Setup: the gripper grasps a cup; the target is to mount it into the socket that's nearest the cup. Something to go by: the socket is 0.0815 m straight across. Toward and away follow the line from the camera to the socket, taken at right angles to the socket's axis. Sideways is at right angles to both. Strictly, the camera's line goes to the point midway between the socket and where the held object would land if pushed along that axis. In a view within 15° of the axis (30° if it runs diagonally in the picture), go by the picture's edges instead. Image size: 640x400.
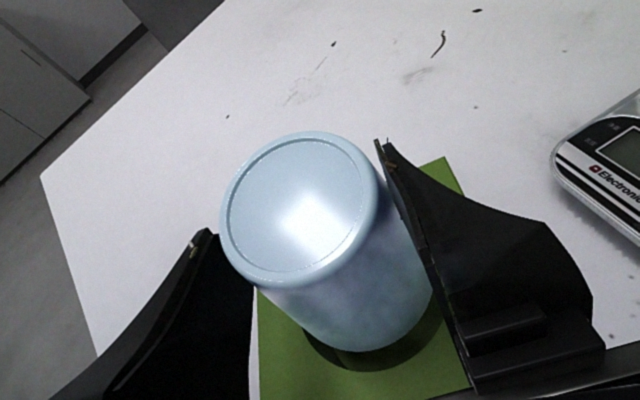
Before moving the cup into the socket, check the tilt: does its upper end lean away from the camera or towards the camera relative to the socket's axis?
towards
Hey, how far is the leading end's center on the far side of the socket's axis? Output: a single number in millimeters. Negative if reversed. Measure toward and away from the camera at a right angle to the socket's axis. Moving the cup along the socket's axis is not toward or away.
5.7
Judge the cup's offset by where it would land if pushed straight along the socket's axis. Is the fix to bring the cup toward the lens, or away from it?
Toward the lens, 5.7 mm.
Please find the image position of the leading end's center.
[356, 270]
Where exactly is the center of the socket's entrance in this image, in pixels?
[367, 284]
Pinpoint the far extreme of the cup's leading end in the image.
[311, 223]
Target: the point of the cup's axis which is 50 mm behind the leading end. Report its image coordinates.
[323, 234]
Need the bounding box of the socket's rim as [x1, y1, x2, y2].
[297, 214, 450, 372]
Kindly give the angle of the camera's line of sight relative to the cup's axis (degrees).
22°
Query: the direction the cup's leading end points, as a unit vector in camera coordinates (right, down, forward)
[0.34, 0.43, 0.84]
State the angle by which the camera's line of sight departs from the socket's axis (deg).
30°
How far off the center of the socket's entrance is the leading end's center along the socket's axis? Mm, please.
7.3 mm
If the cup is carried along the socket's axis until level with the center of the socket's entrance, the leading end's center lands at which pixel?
[361, 275]
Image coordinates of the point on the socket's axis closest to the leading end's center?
[361, 279]
